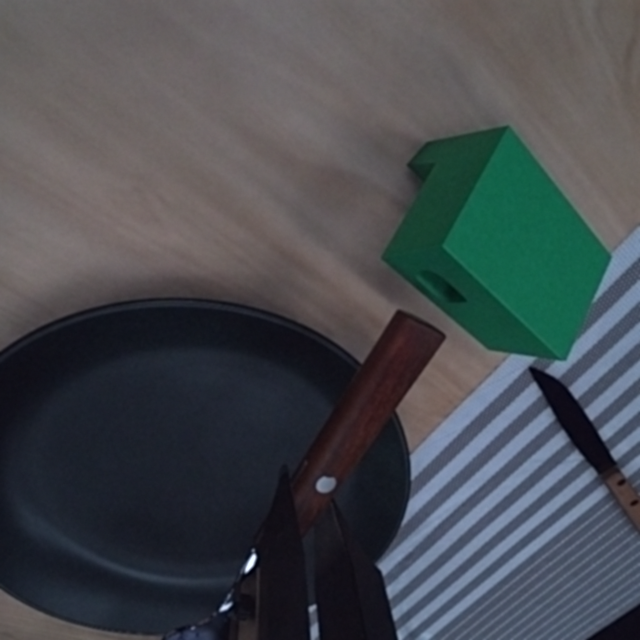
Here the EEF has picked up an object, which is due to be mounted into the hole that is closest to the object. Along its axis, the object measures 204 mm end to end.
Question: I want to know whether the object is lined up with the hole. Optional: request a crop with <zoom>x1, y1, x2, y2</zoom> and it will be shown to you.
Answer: <zoom>200, 240, 490, 530</zoom>
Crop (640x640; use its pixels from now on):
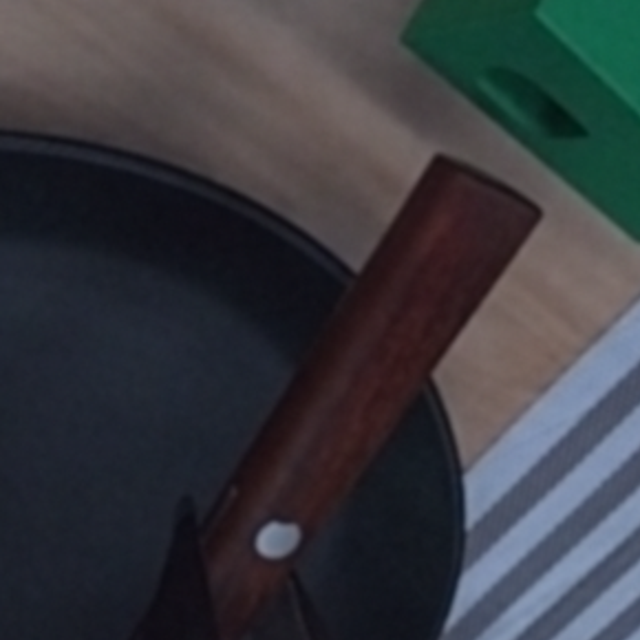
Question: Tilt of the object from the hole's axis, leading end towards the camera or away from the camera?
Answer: Towards
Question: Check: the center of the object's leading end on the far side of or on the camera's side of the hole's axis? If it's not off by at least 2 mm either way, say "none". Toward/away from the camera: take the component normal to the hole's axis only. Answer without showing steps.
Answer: none
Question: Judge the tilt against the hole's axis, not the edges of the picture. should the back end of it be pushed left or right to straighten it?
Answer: right
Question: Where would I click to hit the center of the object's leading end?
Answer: (490, 174)
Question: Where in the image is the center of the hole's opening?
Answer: (527, 104)
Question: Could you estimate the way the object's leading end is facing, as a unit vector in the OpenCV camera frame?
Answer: [0.51, -0.84, -0.18]
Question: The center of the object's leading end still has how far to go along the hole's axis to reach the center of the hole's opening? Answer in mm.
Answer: 12.0 mm
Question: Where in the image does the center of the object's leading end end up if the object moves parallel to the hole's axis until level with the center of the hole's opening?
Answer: (529, 103)
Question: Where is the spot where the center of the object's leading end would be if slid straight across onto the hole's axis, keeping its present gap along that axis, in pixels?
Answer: (488, 174)
